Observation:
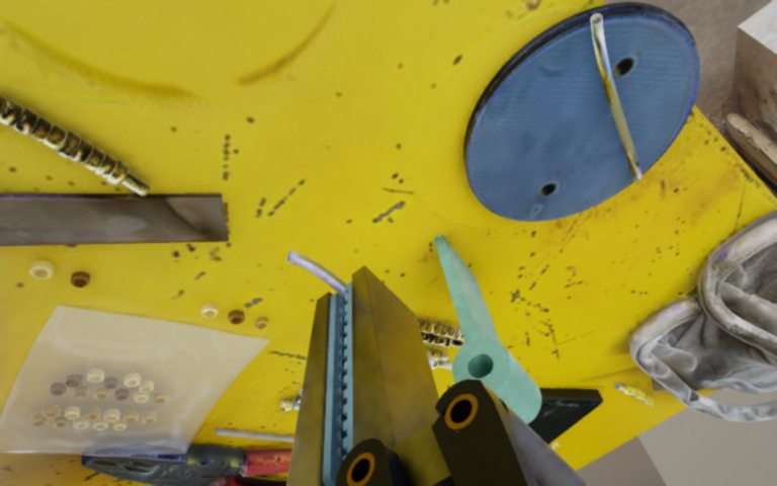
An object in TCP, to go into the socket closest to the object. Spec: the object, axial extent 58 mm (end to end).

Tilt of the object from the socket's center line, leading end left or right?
right
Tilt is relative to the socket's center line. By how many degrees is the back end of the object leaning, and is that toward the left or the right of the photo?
15.6°, toward the left.
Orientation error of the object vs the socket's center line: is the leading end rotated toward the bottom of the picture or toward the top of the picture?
down
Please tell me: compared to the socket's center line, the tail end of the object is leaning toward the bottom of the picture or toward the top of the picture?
up
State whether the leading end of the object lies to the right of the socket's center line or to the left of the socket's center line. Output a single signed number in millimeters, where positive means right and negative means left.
-7
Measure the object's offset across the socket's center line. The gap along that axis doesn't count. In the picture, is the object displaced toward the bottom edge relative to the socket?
Yes
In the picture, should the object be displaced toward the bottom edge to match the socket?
No
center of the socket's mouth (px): [480, 366]
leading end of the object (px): [432, 364]
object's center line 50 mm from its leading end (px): [314, 267]
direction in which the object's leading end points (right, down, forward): [0.67, 0.61, 0.43]
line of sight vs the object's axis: 53.2°
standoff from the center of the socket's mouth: 25 mm
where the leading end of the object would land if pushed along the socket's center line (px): [462, 389]
